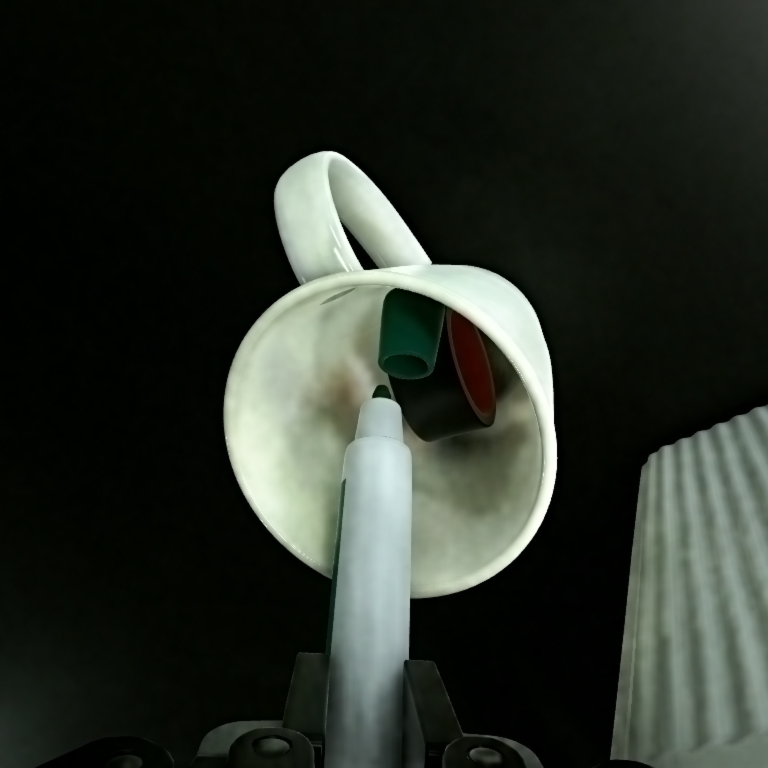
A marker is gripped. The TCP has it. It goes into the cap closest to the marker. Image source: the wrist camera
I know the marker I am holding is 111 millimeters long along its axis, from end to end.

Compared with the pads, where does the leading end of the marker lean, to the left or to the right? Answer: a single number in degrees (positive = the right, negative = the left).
1
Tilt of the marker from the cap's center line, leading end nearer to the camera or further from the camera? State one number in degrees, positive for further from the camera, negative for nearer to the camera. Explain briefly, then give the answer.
If it were straight, the marker would be seen about 63° from end-on
It's seen about 54° from end-on
Its back end leans 63 - 54 = 9° nearer to the camera, so its leading end points further from the camera
So: 9
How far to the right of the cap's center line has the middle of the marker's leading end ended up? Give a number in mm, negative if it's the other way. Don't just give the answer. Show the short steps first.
Leading end at [382, 387], cap at [405, 366]
Gap along the axis ≈ 9.8 mm
Pushed straight in, it lands at [387, 357]
Its miss has a component of 19.3 px to the left
Scale that way ≈ 3.46 px/mm
Offset = 19.3 / 3.46 = 5.6 mm
So: -5.6
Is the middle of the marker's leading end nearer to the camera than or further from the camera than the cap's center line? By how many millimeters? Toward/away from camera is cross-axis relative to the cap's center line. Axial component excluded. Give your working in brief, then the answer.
Leading end at [382, 387], cap at [405, 366]
Gap along the axis ≈ 9.8 mm
Pushed straight in, it lands at [387, 357]
Its miss has a component of 5.5 px nearer to the camera
Scale that way ≈ 1.73 px/mm
Offset = 5.5 / 1.73 = 3.2 mm
So: nearer, 3.2 mm
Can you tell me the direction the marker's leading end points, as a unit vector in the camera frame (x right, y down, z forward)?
[0.04, -0.80, 0.59]
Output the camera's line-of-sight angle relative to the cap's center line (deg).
60°
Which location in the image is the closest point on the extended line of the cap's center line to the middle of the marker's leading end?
[400, 396]
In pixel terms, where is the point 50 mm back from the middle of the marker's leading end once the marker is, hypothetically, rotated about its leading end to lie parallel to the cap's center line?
[348, 567]
